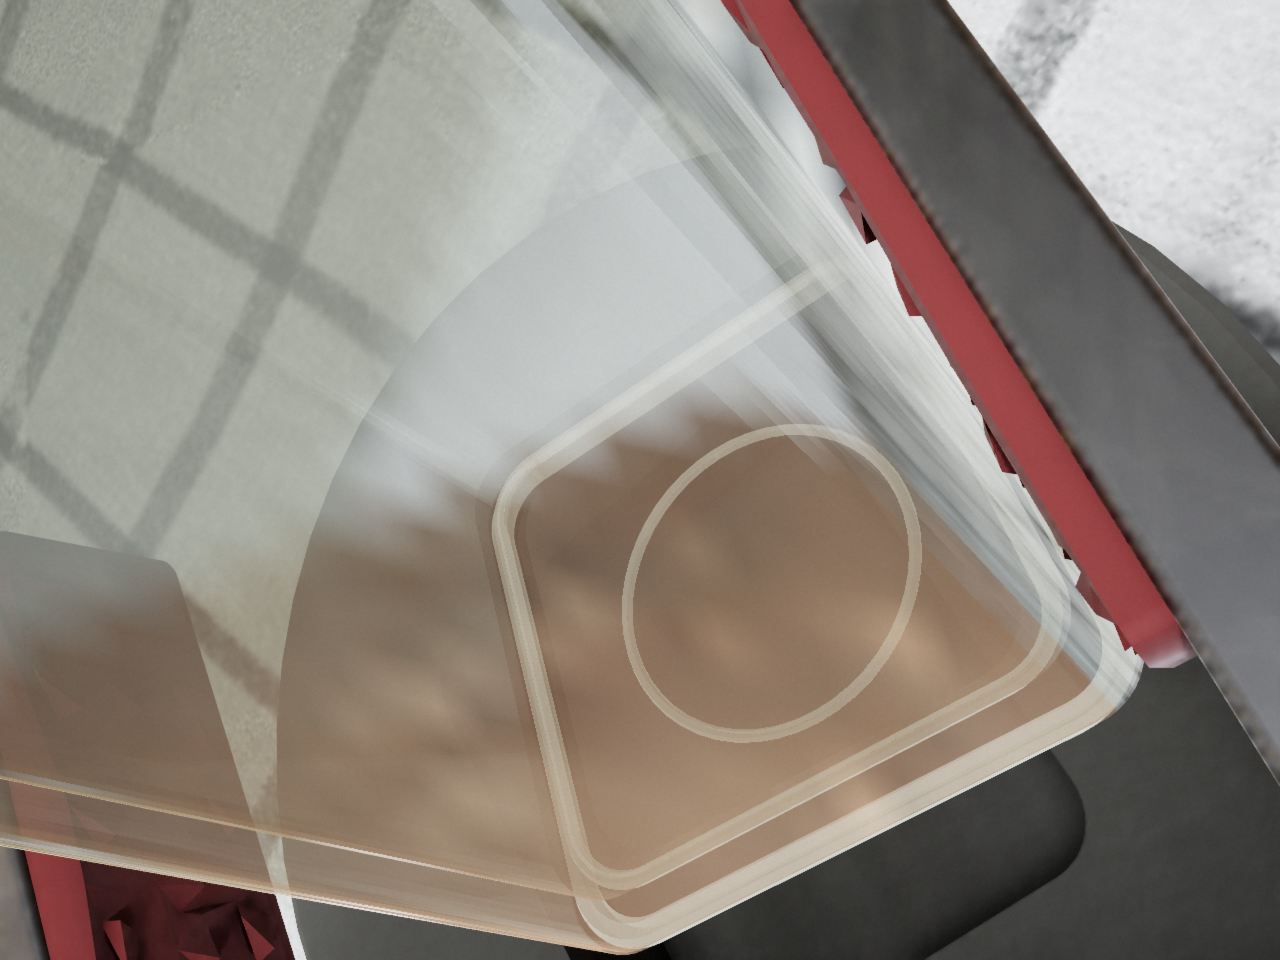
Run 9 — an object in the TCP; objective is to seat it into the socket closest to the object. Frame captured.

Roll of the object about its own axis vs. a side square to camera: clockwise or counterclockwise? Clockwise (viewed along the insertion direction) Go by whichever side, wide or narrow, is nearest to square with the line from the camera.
clockwise

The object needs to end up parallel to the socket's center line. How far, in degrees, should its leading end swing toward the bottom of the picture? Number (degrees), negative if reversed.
-17

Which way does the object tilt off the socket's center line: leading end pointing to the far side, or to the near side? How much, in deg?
4° to the near side

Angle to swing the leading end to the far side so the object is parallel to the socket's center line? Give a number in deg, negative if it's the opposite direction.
4

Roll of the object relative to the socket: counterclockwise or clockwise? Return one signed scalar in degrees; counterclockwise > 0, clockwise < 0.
-6

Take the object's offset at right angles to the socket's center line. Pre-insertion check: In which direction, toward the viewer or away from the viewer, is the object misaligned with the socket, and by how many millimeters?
Toward the viewer, 10.7 mm
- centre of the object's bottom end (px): (765,577)
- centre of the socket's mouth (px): (716,740)
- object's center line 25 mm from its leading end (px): (612,467)
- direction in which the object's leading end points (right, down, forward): [0.55, 0.40, 0.73]
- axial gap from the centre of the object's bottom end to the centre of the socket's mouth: 10.7 mm
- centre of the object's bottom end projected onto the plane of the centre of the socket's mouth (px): (811,584)
